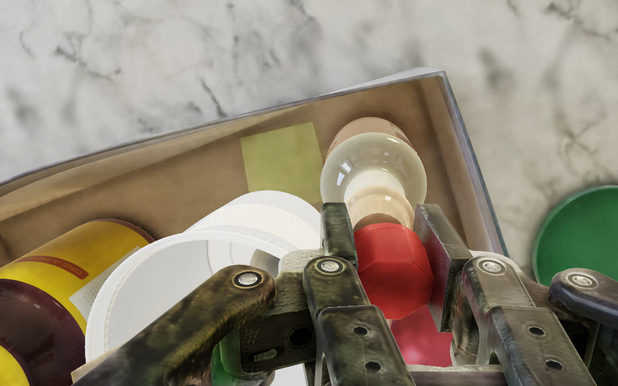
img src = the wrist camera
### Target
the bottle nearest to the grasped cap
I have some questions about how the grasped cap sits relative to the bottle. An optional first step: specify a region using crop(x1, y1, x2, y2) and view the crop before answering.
crop(320, 200, 450, 330)
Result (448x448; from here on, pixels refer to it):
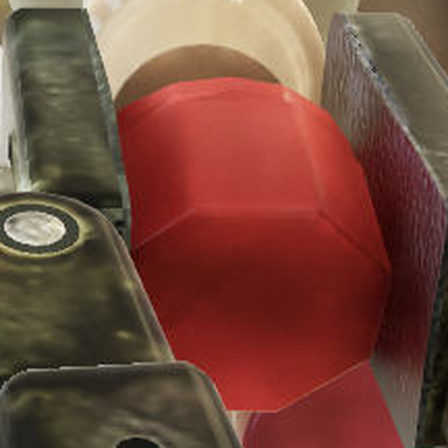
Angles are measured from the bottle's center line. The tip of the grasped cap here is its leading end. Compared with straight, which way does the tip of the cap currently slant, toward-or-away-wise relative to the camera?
Toward the camera
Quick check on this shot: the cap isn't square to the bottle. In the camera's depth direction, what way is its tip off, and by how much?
Toward the camera, 26°
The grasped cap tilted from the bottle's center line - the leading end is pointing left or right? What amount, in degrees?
3 degrees left
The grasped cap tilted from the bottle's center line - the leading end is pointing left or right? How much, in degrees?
3 degrees left
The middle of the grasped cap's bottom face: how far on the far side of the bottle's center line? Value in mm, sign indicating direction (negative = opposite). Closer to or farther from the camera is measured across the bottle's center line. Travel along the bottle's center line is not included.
0.2
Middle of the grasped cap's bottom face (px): [213, 184]
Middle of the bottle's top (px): [201, 137]
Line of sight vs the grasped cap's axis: 45 degrees
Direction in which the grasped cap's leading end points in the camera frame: [-0.03, -0.61, 0.79]
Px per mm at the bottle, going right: 11.0
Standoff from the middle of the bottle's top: 12.6 mm
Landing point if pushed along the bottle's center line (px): [208, 139]
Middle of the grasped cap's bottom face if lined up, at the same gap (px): [206, 182]
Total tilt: 26 degrees
